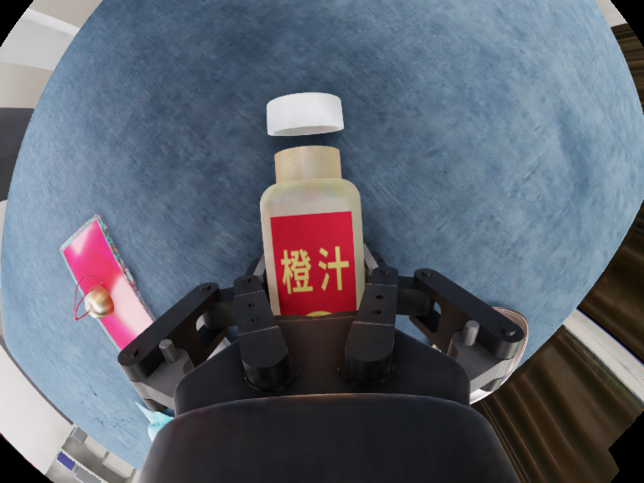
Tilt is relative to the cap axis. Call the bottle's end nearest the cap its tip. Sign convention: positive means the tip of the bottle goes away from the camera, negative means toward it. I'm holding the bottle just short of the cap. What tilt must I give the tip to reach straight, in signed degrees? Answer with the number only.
-11
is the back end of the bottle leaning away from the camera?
no
